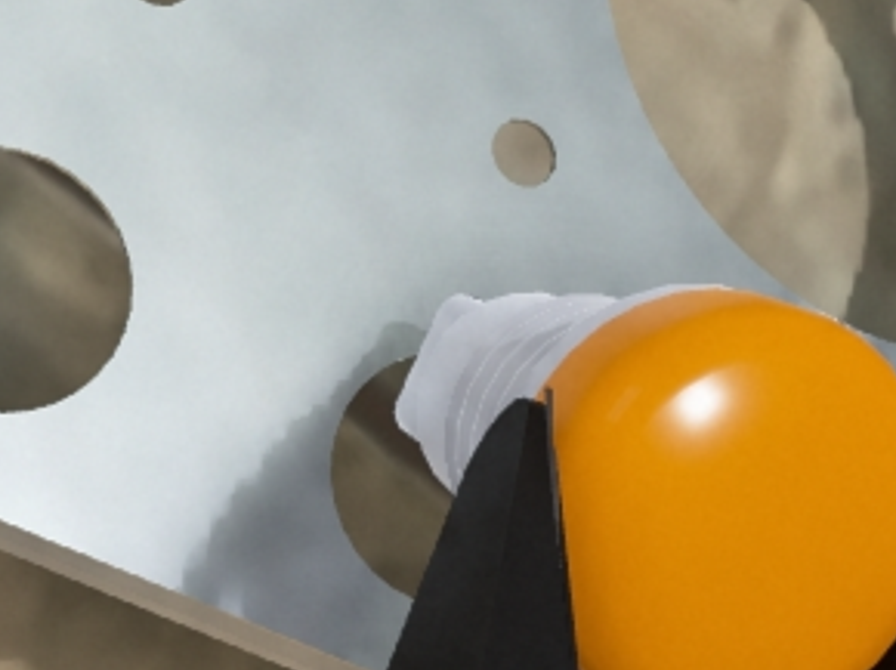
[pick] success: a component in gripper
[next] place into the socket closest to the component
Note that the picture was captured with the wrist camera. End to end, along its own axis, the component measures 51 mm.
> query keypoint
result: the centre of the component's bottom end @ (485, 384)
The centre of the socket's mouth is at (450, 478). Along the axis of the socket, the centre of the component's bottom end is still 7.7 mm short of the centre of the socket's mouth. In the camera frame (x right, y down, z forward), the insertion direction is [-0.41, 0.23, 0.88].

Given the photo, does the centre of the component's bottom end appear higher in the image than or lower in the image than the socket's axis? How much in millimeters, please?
higher, 6.0 mm
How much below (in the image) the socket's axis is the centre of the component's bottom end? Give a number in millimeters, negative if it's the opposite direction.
-6.0
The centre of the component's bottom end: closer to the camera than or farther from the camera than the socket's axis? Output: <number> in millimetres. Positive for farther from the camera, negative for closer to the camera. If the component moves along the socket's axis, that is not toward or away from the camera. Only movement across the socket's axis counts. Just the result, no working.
2.4
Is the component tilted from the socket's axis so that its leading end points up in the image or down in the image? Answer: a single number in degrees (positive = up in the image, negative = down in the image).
18
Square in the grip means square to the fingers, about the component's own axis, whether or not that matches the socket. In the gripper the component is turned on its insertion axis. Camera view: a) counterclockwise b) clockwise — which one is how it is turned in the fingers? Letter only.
b
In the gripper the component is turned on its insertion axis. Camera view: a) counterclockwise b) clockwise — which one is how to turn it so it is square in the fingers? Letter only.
a
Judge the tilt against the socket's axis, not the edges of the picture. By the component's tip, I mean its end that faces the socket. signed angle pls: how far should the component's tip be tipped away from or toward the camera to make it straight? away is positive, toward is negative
-14°
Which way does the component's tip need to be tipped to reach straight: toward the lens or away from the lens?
Toward the lens, by 14°.
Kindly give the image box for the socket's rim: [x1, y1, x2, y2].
[331, 352, 564, 607]
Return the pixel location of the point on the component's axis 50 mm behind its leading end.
(768, 534)
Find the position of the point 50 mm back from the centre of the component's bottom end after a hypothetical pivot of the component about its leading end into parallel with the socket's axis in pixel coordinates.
(840, 218)
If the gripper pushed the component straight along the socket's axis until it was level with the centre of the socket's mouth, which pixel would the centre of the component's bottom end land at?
(446, 402)
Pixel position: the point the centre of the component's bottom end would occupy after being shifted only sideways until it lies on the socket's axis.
(490, 462)
